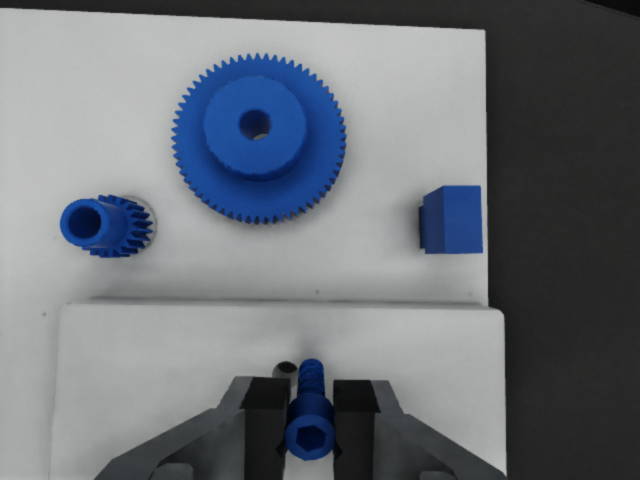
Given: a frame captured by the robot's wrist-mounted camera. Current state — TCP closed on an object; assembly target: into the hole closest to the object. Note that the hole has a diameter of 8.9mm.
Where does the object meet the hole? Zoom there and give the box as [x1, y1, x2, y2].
[240, 290, 390, 440]
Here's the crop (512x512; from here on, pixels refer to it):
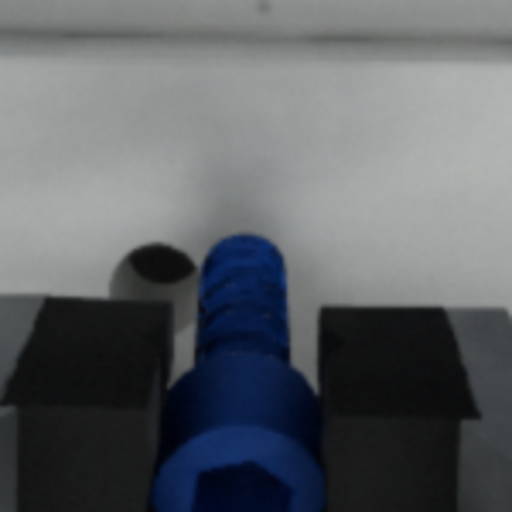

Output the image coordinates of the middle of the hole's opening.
(156, 291)

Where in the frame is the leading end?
(243, 269)

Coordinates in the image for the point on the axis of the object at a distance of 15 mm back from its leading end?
(241, 375)

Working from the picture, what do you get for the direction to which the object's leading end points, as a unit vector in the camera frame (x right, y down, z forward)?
[-0.02, -0.17, 0.99]

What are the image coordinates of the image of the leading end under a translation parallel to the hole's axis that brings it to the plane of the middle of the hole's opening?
(243, 260)

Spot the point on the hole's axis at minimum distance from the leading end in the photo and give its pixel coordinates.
(154, 301)

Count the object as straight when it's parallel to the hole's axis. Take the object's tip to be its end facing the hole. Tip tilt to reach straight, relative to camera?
13° away from the camera.

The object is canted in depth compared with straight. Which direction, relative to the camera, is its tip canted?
Toward the camera

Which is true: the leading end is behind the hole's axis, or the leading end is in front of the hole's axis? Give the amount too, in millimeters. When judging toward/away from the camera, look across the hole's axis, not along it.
3.7 mm in front

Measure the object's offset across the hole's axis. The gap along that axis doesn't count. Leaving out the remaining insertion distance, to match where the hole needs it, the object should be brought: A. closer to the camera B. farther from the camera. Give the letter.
B

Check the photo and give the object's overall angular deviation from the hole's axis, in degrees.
13
